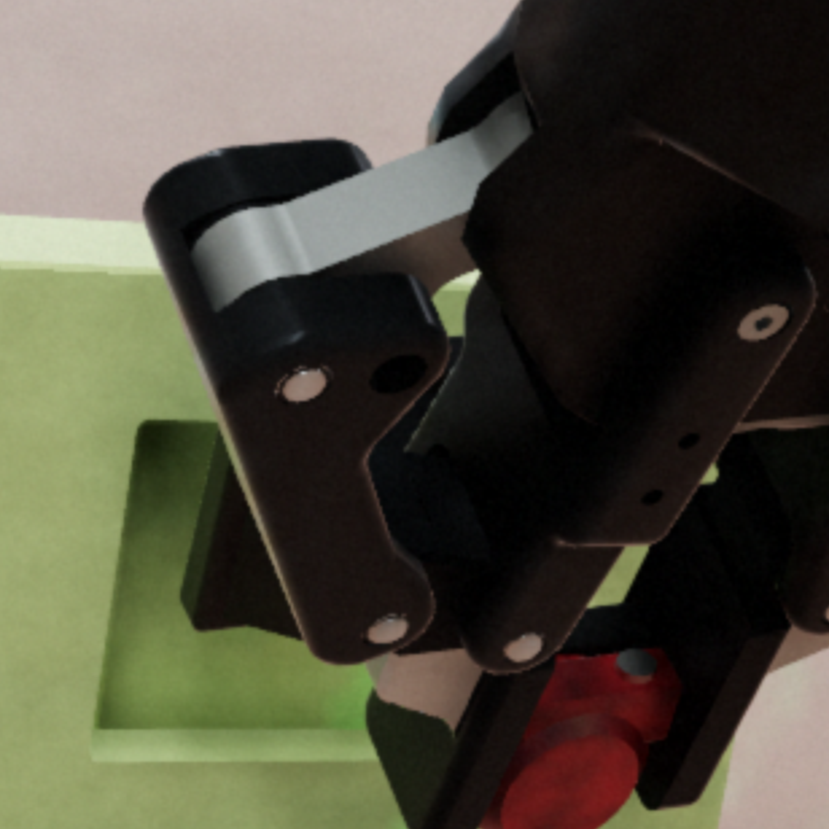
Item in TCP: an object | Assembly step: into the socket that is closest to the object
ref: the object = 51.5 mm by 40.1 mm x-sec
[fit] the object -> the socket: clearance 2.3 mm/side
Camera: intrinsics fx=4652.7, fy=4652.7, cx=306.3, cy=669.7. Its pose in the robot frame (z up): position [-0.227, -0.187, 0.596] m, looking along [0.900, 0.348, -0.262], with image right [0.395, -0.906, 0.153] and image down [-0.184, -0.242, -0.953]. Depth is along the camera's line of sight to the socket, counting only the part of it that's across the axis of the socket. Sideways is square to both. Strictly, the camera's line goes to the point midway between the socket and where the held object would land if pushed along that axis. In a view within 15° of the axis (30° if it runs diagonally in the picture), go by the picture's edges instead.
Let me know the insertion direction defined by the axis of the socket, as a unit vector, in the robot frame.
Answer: [0.62, 0.79, 0.00]

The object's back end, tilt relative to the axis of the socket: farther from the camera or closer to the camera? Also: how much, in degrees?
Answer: farther, 11°

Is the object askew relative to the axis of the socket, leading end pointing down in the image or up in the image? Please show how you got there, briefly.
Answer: Leading end at [392, 457]
50 mm back along its center line: [550, 736]
If it were straight, that would be at [602, 572]
The difference has a component of 167.6 px down in the image
At about 8.61 px/mm, that's 167.6 / 8.61 = 19.5 mm
Its back end leans asin(19.5 / 50) = 23° that way, so its leading end points up in the image
So: up

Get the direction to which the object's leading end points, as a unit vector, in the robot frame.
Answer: [0.56, 0.71, 0.43]

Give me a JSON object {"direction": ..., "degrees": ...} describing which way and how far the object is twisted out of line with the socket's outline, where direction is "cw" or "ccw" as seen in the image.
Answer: {"direction": "ccw", "degrees": 10}

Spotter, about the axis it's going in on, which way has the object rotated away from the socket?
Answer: Counterclockwise

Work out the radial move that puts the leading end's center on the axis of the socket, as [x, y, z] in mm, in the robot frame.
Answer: [-0.7, 0.6, -21.9]

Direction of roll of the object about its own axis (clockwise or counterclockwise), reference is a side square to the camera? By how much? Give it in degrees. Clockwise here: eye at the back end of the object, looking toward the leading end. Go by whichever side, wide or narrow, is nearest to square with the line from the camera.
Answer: clockwise, 33°

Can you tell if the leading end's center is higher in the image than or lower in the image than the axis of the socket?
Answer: higher

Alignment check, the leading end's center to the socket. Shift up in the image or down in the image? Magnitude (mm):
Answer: down, 20.3 mm

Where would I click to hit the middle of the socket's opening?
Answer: [308, 594]

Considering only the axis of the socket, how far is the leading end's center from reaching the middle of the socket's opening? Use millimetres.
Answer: 13.3 mm

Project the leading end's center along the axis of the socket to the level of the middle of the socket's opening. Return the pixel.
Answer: [341, 429]
